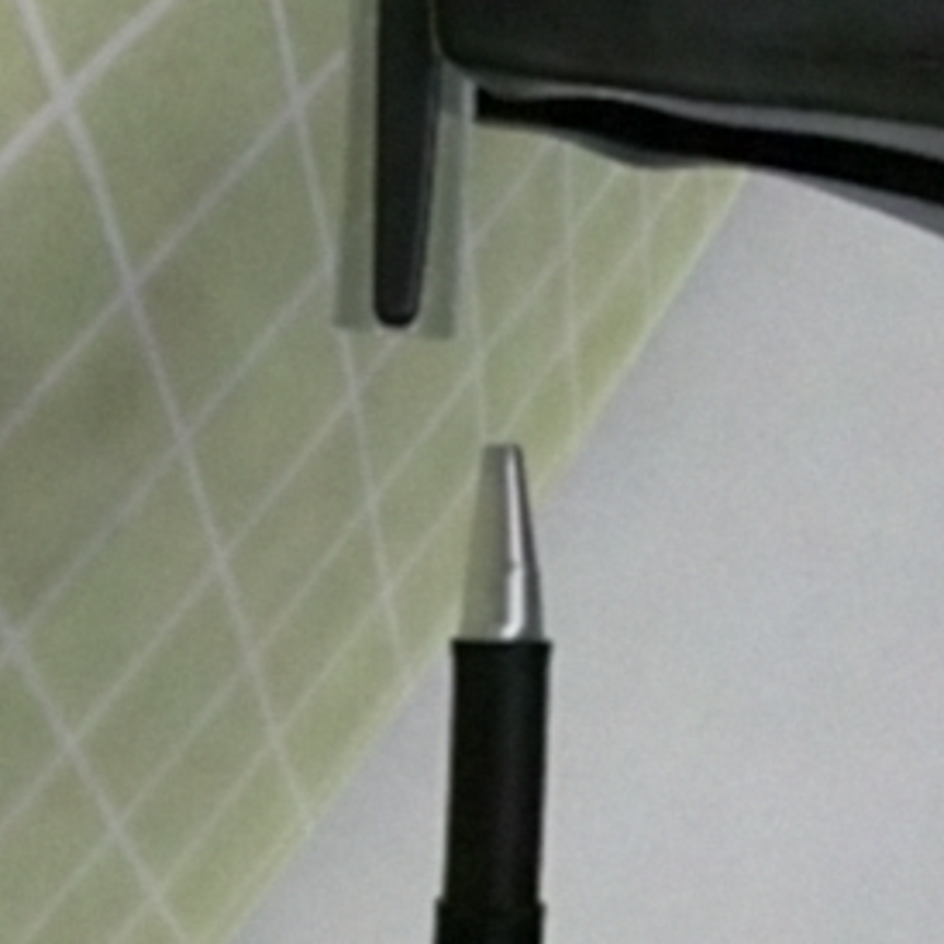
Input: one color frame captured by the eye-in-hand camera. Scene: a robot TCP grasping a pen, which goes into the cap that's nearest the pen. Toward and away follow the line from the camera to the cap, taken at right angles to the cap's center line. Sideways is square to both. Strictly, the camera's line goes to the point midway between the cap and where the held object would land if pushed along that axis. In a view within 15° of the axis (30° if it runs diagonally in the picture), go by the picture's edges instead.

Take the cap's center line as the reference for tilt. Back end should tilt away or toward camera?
away
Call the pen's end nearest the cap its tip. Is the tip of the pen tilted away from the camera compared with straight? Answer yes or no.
yes
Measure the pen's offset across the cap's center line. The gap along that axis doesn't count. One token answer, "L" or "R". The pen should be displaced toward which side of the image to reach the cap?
L
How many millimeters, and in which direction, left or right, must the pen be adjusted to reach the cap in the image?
9.0 mm, left
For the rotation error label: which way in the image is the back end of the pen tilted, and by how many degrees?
Right, 6°
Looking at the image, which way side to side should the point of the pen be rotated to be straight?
Right
